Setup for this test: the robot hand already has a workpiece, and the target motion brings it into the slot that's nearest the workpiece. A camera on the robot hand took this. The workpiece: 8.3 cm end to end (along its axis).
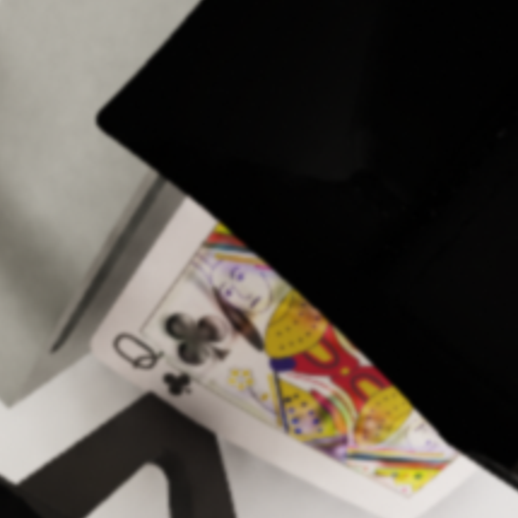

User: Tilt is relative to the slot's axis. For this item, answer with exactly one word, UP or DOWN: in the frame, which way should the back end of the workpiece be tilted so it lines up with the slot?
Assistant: DOWN

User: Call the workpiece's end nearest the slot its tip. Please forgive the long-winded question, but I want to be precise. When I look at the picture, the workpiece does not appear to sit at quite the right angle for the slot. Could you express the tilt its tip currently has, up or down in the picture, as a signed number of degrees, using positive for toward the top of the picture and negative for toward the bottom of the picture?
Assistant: -5°

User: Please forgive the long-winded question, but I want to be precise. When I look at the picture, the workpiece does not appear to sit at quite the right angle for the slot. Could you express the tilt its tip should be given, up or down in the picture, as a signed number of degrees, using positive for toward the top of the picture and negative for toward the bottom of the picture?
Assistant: +5°

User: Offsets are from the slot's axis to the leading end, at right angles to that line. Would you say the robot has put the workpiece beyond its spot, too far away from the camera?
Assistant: Yes

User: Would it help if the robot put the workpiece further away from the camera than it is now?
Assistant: No

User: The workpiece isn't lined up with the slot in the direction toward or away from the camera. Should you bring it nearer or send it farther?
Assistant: Nearer

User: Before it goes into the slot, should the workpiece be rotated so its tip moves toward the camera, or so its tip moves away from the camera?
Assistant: It should be rotated so its tip moves away from the camera.
